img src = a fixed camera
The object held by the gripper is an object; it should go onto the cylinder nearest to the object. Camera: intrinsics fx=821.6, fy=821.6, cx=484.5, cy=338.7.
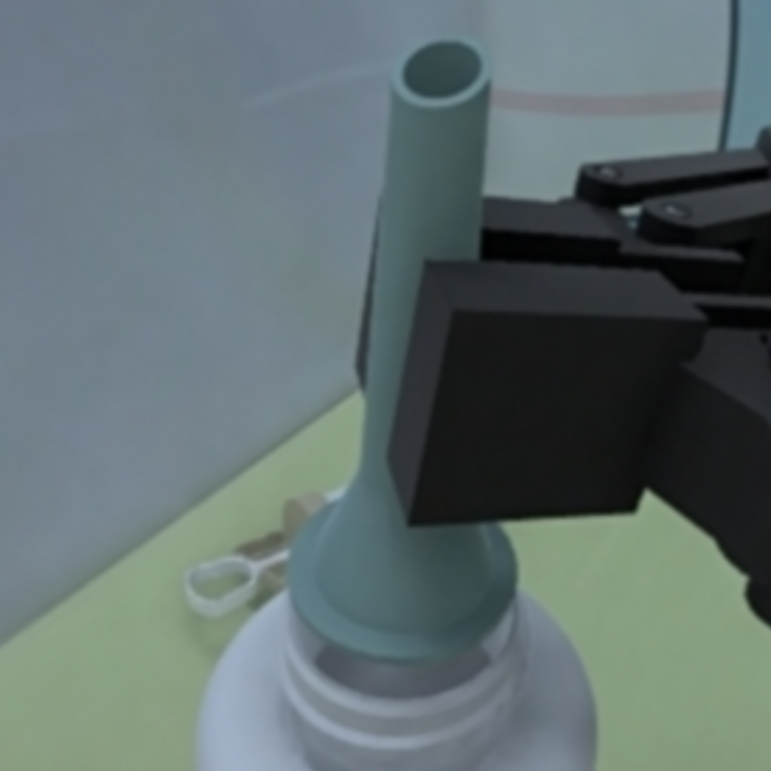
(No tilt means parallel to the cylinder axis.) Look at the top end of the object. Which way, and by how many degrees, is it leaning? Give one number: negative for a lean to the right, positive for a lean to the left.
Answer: -3°

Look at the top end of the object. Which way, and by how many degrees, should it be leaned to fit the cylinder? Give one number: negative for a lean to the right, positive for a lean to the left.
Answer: +3°
